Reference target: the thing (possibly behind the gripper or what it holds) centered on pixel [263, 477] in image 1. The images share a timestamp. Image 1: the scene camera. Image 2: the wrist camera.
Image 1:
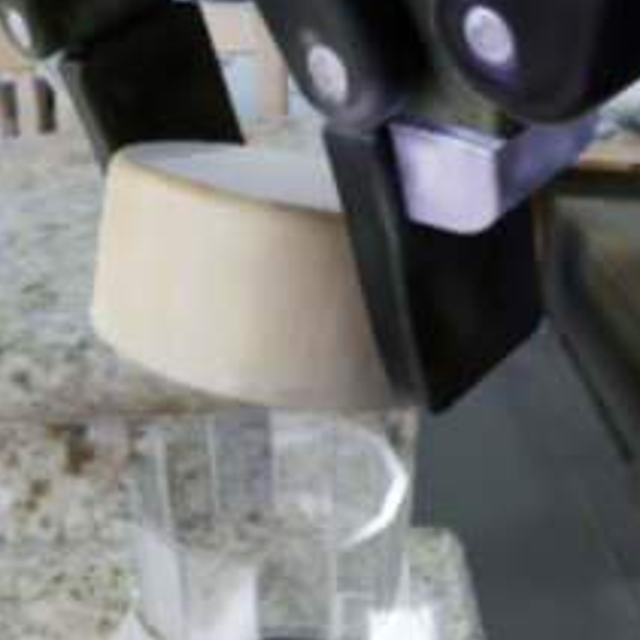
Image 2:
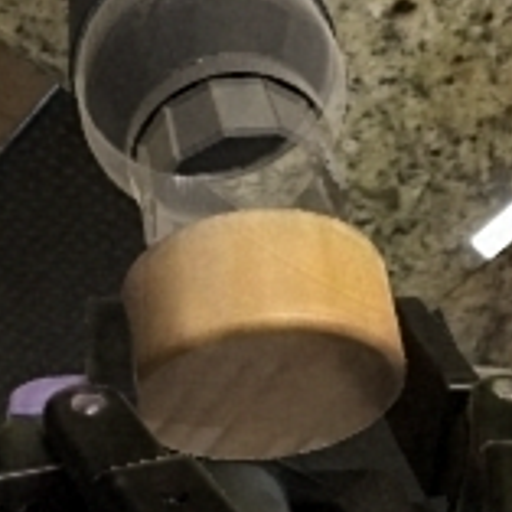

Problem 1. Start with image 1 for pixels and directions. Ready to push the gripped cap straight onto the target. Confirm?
No. Tilt the gripped cap's rear end 12° left and 7° towards the camera, pivoting on its leading end. Shift the gripped cap 2 mm left and 2 mm away from the camera. Then slide it straight on.
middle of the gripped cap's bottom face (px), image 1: [272, 340]
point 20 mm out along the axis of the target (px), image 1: [258, 359]
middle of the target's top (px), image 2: [247, 214]
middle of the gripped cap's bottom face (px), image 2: [253, 292]
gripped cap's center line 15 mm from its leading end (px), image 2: [261, 362]
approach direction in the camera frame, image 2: [-0.05, -0.61, 0.79]
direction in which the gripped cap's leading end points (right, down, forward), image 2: [-0.02, -0.78, 0.62]
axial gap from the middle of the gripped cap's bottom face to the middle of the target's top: 24 mm
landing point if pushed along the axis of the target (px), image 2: [234, 217]
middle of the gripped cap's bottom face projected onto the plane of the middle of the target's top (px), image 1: [277, 483]
